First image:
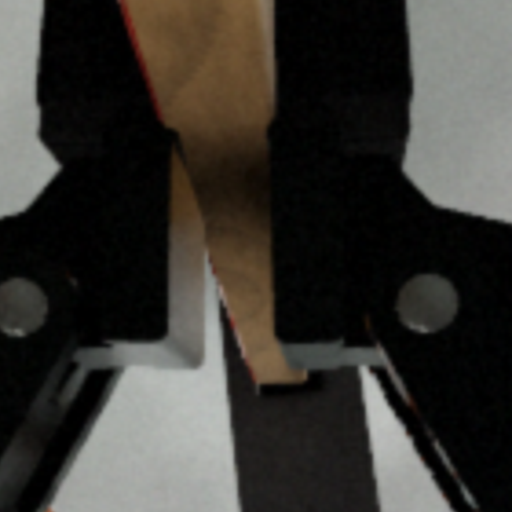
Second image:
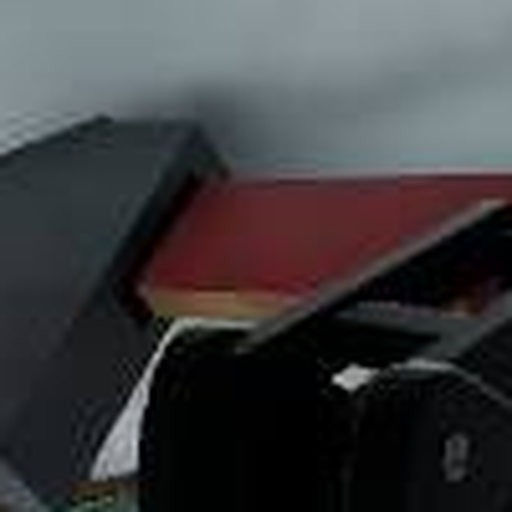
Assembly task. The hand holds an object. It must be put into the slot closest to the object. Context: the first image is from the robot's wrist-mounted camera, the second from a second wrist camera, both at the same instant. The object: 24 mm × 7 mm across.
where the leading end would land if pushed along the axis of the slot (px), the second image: (167, 245)
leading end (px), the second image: (178, 246)
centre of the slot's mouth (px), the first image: (280, 303)
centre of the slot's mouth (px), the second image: (167, 246)
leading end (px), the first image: (279, 297)
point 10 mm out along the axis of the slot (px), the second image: (216, 251)
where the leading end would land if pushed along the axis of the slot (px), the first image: (280, 301)
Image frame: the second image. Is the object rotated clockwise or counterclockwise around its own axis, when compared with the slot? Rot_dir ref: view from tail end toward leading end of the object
clockwise
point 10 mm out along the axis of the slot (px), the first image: (279, 287)
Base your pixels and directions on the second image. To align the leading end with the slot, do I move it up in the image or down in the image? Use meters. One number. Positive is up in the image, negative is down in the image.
0.000
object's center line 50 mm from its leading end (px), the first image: (255, 157)
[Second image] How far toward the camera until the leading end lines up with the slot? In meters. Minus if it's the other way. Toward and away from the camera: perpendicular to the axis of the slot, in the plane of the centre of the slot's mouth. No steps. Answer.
0.000
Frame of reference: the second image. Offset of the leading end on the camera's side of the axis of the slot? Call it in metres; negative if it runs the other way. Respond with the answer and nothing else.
0.000
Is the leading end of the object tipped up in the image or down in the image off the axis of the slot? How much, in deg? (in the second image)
down, 3 deg
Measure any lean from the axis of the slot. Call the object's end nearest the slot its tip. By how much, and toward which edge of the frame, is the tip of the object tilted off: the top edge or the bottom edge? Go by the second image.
3° toward the bottom edge
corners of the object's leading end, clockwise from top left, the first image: (254, 216), (305, 215), (307, 383), (252, 383)
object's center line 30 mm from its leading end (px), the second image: (344, 249)
